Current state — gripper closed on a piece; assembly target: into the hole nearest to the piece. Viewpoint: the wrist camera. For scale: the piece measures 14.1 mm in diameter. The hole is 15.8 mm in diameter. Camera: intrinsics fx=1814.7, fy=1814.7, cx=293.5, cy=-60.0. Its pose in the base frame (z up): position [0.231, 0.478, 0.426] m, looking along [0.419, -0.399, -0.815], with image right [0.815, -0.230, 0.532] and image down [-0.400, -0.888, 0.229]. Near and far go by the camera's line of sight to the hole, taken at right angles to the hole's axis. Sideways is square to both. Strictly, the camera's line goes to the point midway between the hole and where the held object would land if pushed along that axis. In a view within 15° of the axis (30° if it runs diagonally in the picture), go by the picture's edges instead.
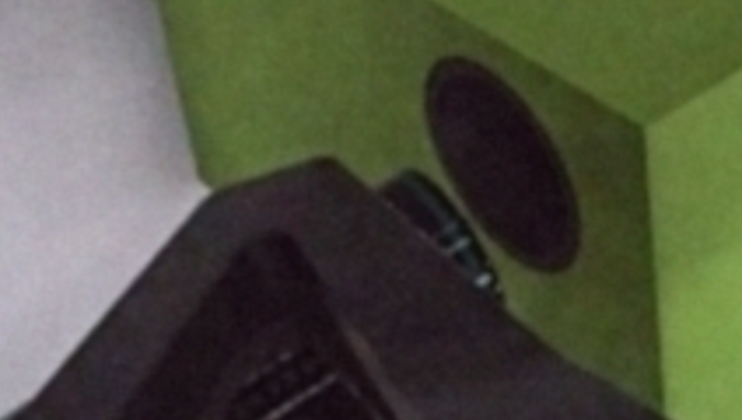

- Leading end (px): (458, 240)
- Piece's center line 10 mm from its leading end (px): (351, 308)
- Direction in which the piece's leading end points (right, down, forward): [0.84, -0.48, 0.24]
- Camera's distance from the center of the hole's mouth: 14.3 cm
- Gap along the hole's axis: 4.7 mm
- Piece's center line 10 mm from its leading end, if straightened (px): (355, 302)
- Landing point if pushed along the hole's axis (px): (505, 212)
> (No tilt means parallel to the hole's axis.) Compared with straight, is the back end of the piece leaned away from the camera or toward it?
Away from the camera
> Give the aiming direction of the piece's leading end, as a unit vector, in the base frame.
[0.98, 0.13, 0.14]
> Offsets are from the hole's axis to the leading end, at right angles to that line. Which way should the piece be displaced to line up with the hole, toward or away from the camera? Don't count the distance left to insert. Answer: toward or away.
toward
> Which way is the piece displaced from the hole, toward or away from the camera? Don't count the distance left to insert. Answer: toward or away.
away
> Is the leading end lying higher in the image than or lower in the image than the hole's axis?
Lower
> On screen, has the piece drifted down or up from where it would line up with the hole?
Down
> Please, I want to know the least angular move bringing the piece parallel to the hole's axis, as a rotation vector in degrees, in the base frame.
[0, 8, -8]
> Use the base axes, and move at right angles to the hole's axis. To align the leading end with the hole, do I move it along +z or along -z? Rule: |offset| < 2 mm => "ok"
ok
